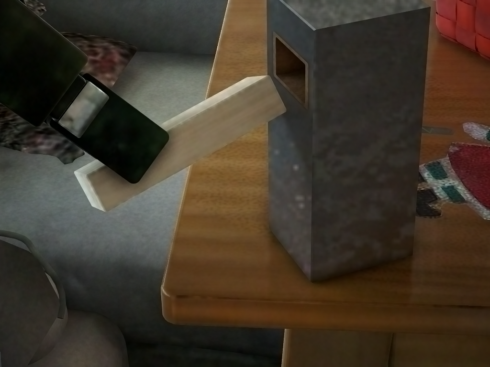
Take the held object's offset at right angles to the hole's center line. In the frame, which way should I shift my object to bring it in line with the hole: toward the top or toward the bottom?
top
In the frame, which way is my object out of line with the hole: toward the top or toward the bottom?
bottom
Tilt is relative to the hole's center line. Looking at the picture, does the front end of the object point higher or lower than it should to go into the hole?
higher
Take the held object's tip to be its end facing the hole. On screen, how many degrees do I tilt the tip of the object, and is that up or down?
16°, down
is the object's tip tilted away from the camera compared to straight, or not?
no
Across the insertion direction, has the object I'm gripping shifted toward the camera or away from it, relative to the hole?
It has shifted away from the camera.
